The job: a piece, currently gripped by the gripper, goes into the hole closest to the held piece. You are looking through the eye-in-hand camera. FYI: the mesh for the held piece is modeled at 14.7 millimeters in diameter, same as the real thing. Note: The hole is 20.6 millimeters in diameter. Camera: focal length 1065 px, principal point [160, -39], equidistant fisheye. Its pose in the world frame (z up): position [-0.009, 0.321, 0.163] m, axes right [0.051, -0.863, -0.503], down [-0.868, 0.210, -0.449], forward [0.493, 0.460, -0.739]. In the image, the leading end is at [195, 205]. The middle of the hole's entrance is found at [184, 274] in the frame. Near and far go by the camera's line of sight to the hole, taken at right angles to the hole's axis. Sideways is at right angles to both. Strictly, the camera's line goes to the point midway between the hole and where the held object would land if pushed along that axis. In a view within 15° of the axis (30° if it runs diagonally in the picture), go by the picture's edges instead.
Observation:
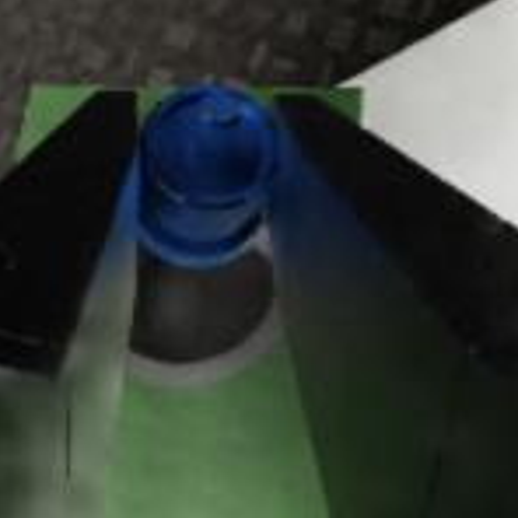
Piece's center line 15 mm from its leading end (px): [211, 143]
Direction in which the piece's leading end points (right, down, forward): [-0.07, 0.59, 0.81]
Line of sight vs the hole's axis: 23 deg
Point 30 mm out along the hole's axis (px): [123, 149]
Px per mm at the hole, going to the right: 9.1
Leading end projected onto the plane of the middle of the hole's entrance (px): [204, 225]
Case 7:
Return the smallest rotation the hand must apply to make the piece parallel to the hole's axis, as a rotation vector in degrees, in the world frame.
[-15, 0, 2]
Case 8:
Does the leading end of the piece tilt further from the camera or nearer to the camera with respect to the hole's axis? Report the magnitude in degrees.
8 deg further
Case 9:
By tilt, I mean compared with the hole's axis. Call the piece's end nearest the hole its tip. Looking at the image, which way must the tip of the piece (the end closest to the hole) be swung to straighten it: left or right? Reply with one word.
right
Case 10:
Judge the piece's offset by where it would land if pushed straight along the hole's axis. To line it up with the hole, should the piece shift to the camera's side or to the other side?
the camera's side
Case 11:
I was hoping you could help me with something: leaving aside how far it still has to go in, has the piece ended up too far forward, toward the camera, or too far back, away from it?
back
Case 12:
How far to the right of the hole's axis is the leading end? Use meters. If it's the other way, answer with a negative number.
0.004
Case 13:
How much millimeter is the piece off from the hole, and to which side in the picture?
4 mm to the right
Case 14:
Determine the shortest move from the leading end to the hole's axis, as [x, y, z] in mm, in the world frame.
[-5.8, 1.5, 1.3]
